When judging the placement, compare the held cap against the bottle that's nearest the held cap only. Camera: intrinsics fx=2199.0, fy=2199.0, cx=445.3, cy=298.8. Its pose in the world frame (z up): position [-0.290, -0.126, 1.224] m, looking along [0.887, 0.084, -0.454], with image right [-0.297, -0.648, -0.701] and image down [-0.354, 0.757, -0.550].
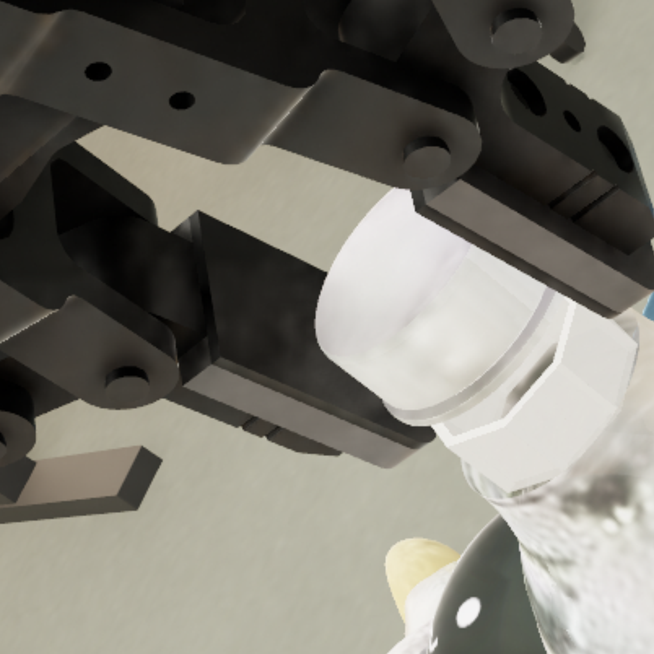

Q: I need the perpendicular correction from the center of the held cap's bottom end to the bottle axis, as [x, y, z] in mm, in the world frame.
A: [-3.4, 1.8, 0.0]
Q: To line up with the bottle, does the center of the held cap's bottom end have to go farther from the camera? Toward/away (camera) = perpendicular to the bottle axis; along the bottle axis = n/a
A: no
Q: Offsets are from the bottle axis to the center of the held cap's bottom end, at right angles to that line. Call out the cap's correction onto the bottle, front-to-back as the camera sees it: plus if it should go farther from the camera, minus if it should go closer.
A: -3.2 mm
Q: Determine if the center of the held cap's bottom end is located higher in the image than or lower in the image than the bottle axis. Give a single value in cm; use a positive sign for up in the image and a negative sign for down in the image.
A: +0.21
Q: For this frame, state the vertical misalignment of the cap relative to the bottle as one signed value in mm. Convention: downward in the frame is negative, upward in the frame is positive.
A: +2.1 mm
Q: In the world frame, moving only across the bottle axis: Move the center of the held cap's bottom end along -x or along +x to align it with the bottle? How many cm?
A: -x, 0.34 cm
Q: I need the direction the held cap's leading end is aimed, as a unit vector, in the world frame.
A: [0.00, 0.01, -1.00]
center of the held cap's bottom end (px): (478, 317)
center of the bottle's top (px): (498, 355)
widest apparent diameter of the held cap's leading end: 258 px
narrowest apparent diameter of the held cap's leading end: 122 px
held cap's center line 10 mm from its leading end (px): (421, 271)
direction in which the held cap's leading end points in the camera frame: [0.69, 0.56, 0.46]
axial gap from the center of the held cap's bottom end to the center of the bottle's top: 0.37 cm
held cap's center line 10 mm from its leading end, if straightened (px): (420, 272)
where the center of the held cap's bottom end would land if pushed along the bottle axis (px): (499, 334)
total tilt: 0.7°
